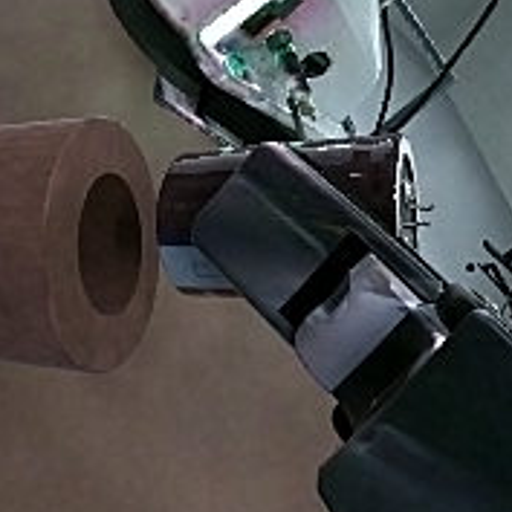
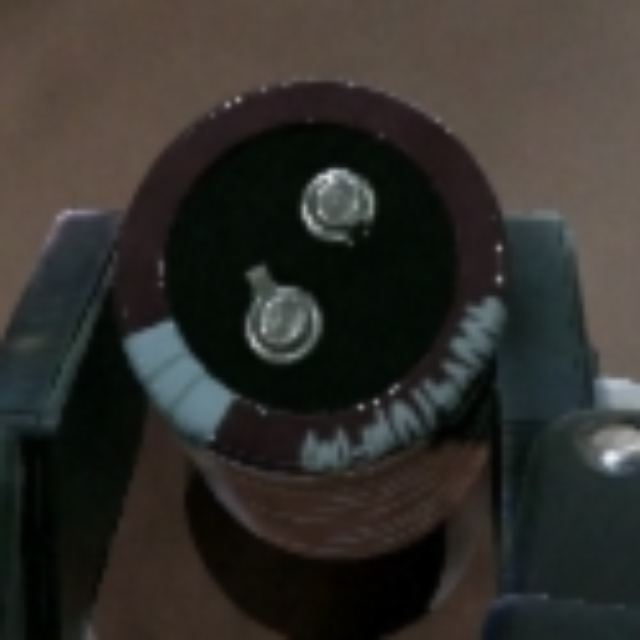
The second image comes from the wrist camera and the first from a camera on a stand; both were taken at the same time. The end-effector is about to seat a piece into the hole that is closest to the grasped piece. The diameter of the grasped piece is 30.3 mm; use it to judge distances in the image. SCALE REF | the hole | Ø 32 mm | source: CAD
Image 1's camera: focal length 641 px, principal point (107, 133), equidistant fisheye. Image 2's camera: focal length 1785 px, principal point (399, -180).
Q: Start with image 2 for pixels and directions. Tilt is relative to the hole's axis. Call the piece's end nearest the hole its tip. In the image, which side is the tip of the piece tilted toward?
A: Right

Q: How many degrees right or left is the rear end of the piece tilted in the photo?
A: 8.5° left.

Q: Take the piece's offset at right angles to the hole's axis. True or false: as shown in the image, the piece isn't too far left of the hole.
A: False

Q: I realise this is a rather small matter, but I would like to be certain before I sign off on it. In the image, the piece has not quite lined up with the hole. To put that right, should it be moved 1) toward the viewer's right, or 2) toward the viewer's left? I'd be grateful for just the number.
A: 1

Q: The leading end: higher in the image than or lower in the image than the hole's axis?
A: Higher

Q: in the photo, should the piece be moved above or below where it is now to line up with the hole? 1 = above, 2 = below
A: 2
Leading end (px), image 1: (190, 224)
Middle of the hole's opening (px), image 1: (113, 245)
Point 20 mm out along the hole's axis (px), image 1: (199, 244)
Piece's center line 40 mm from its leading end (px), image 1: (381, 217)
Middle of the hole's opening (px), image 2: (336, 479)
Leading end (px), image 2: (343, 395)
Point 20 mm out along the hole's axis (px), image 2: (355, 436)
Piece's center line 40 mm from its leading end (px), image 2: (315, 281)
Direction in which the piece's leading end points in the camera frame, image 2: [0.03, 0.50, 0.86]
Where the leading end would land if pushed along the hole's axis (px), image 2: (327, 437)
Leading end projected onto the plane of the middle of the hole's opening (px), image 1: (111, 225)
